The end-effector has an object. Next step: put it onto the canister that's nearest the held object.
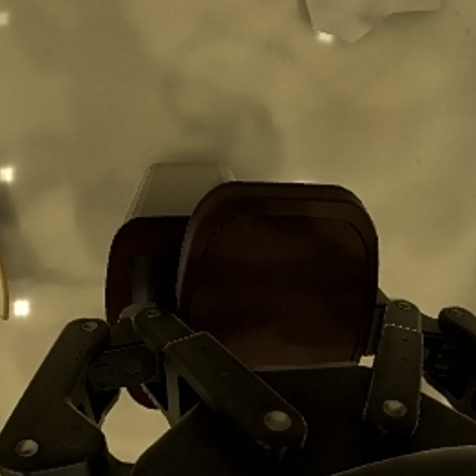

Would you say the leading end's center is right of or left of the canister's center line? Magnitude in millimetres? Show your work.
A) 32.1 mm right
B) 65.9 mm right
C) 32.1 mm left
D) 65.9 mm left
Leading end at (273, 315), canister at (189, 328)
Gap along the axis ≈ 8.9 mm
Pushed straight on, it lands at (269, 302)
Its miss has a component of 83.4 px right
Scale that way ≈ 2.6 px/mm
Offset = 83.4 / 2.6 = 32.1 mm
Final answer: A

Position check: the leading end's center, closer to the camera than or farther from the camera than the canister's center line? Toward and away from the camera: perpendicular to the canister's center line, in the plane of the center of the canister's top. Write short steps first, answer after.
Leading end at (273, 315), canister at (189, 328)
Gap along the axis ≈ 8.9 mm
Pushed straight on, it lands at (269, 302)
Its miss has a component of 12.1 px closer to the camera
Scale that way ≈ 2.17 px/mm
Offset = 12.1 / 2.17 = 5.6 mm
Final answer: closer

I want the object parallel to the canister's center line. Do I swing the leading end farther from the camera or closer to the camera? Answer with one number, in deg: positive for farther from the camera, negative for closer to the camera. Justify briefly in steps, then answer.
Leading end at (273, 315)
10 mm back along its center line: (278, 331)
If it were straight, that would be at (278, 331)
The difference has a component of 0.0 px closer to the camera
At about 2.35 px/mm, that's 0.0 / 2.35 = 0.0 mm
Its tail end leans asin(0.0 / 10) = 0° that way
Final answer: 0
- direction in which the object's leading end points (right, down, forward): [0.01, -0.49, 0.87]
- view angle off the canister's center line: 35°
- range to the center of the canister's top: 15.7 cm
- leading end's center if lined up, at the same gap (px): (189, 341)
